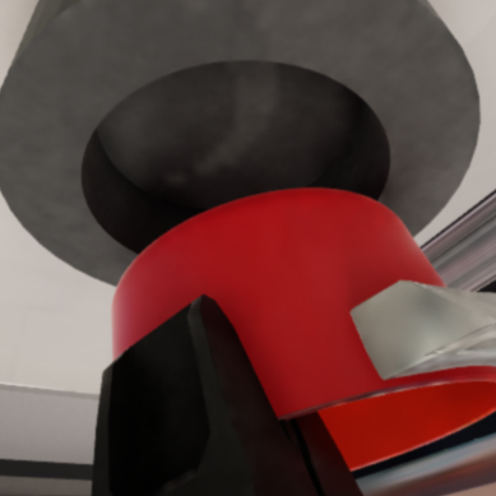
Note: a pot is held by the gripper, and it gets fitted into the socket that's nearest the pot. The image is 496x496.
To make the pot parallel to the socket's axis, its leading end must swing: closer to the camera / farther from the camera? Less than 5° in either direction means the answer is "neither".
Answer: neither
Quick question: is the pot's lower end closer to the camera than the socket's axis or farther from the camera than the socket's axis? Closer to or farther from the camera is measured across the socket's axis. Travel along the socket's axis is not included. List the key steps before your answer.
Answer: Leading end at [256, 271], socket at [235, 191]
Gap along the axis ≈ 17.5 mm
Pushed straight in, it lands at [250, 222]
Its miss has a component of 32.6 px farther from the camera
Scale that way ≈ 2.17 px/mm
Offset = 32.6 / 2.17 = 15.0 mm
=> farther
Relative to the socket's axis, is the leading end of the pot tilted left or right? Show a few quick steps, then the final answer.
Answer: Leading end at [256, 271]
30 mm back along its center line: [290, 380]
If it were straight, that would be at [269, 380]
The difference has a component of 21.1 px right
At about 4.21 px/mm, that's 21.1 / 4.21 = 5.0 mm
Its tail end leans asin(5.0 / 30) = 10° that way, so its leading end points left
=> left
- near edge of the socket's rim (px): [219, 61]
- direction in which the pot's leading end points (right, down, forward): [-0.21, -0.75, 0.62]
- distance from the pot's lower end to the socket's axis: 15.4 mm
